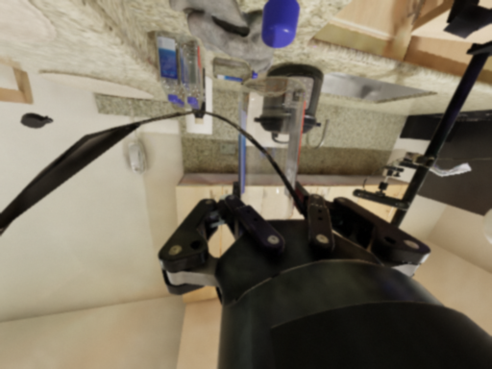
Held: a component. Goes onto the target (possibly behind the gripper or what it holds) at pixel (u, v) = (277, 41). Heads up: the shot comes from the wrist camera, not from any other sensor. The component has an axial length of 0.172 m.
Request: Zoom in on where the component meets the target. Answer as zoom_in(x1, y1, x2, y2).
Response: zoom_in(150, 0, 390, 240)
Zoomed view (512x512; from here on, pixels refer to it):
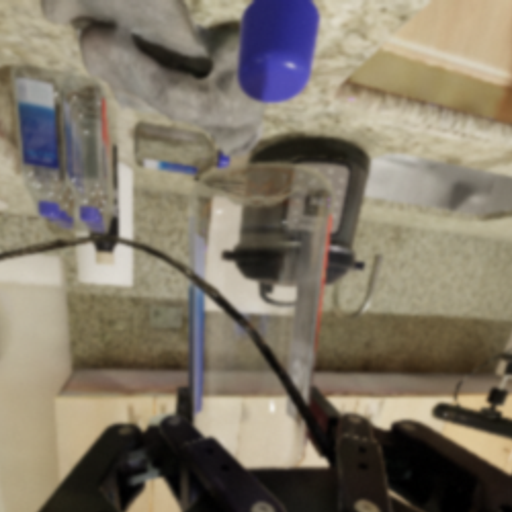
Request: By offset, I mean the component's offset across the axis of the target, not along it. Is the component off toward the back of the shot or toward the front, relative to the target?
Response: Toward the front
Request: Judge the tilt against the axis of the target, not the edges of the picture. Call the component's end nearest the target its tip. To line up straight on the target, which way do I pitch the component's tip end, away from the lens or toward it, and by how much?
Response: Toward the lens, 3°
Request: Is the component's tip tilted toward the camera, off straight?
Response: No.
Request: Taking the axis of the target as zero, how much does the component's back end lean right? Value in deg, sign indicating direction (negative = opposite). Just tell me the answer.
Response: 4
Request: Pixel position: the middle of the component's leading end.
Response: [258, 184]
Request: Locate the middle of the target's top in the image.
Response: [271, 87]
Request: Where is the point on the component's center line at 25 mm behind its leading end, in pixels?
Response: [254, 244]
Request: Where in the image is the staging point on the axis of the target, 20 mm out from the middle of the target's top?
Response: [265, 144]
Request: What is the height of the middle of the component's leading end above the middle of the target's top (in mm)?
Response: 36.2
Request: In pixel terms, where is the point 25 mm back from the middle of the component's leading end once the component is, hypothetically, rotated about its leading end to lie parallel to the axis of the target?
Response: [251, 244]
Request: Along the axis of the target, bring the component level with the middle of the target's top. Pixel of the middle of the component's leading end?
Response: [270, 81]
